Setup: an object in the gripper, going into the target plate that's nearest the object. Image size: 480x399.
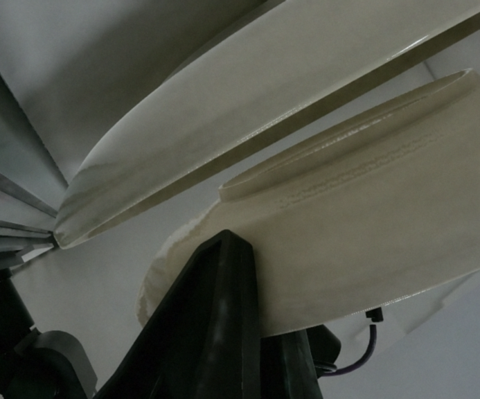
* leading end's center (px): (334, 131)
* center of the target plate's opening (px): (316, 115)
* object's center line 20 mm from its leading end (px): (356, 177)
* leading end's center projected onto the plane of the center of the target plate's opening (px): (324, 112)
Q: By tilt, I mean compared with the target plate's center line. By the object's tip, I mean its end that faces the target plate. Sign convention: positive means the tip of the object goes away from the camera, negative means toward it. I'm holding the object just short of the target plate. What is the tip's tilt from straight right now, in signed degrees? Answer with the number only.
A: -2
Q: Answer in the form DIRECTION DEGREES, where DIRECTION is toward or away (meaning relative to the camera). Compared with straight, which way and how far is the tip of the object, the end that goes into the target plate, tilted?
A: toward 2
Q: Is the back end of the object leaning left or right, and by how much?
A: Left, 3°
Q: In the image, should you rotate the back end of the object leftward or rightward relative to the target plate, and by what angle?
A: Rightward, 3°
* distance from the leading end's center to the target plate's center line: 15.6 mm
